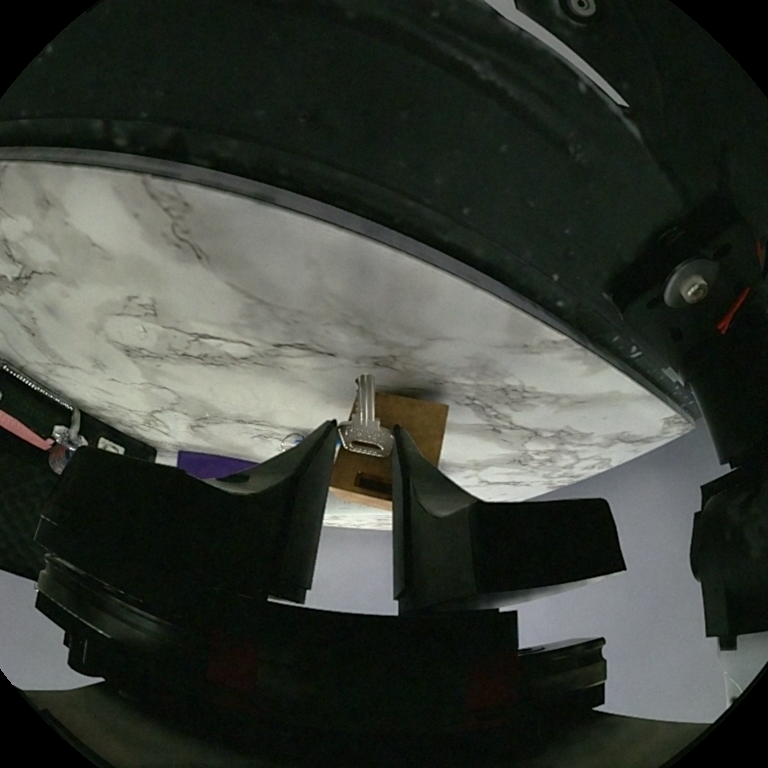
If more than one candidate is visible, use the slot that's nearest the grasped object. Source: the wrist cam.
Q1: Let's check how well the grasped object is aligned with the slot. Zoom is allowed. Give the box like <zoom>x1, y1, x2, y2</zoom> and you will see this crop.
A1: <zoom>290, 350, 490, 550</zoom>
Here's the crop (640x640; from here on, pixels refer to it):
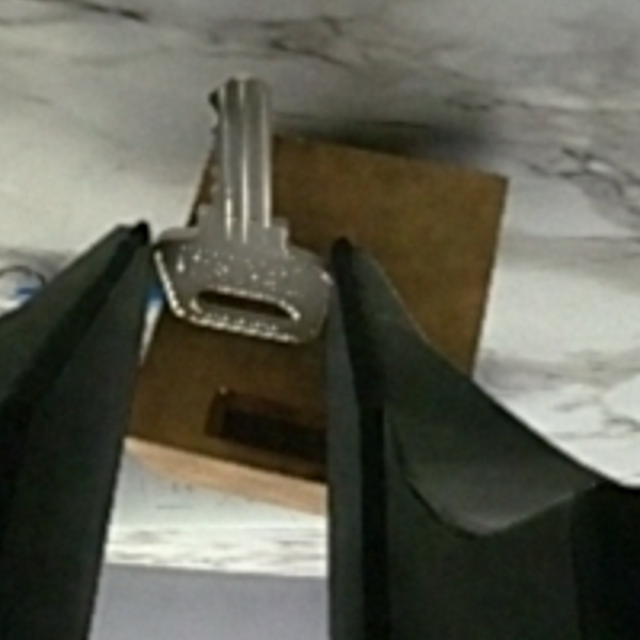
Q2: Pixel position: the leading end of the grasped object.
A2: (244,327)
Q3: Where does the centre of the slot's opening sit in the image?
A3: (307,433)
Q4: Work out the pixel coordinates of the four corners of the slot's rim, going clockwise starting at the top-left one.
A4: (215,386), (414,430), (403,480), (201,435)
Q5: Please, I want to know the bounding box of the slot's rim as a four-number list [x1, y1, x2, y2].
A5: [201, 386, 414, 480]
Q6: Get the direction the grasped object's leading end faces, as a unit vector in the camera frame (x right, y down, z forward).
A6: [-0.03, 0.71, 0.70]
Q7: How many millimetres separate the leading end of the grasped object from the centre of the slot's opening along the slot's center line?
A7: Hard to tell from nearly end-on: about 3 to 20 mm. A side view would help.
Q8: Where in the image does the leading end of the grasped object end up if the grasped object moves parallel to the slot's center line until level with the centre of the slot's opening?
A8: (250,342)
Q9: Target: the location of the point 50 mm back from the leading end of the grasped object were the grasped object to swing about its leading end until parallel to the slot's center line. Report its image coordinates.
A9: (187,169)
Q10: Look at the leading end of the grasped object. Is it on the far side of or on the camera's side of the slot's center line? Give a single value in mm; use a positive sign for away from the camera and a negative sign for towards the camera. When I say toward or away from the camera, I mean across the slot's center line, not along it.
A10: 16.9
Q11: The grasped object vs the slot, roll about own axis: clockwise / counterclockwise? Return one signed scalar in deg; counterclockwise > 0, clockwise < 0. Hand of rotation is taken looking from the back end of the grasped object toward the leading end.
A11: 2
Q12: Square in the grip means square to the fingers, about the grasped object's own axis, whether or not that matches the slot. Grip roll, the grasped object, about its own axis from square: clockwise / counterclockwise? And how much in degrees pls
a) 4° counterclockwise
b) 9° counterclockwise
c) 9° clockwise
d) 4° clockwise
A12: c
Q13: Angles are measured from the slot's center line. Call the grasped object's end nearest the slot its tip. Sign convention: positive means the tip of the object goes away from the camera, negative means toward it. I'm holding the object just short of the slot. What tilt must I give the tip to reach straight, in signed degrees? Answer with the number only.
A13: 11
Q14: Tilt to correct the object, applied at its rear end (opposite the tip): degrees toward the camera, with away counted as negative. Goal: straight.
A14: 11°
